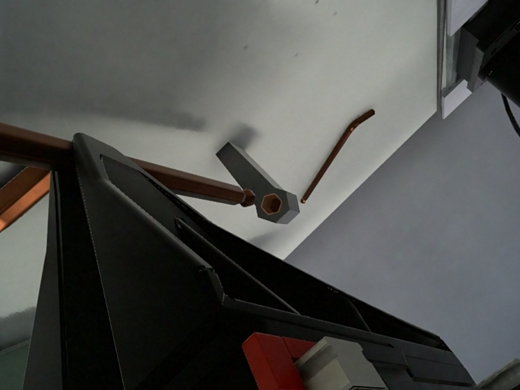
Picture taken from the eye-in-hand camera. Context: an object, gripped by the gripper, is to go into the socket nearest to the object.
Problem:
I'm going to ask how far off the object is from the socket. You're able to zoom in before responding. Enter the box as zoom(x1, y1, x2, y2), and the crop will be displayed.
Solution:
zoom(200, 160, 300, 260)
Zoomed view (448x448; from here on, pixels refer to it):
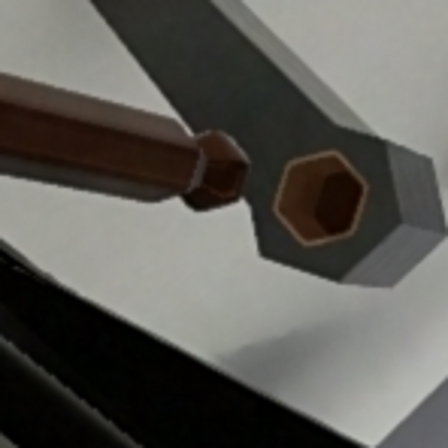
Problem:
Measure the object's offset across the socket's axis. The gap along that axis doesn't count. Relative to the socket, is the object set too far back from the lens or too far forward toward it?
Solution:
Too far back from the lens, 3.4 mm.
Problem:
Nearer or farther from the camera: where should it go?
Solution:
nearer
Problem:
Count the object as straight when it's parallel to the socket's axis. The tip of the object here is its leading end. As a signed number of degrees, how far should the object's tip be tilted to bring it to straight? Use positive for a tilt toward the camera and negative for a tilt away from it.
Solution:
-12.8°
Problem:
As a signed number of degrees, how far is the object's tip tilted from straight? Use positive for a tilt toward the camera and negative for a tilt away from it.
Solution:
+12.8°
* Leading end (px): x=228, y=176
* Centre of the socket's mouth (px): x=320, y=198
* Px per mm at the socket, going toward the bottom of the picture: 8.6
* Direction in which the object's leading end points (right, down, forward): [0.48, 0.13, 0.87]
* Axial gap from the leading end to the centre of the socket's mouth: 25.1 mm
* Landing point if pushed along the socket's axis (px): x=293, y=192
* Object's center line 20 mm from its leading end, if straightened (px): x=163, y=160
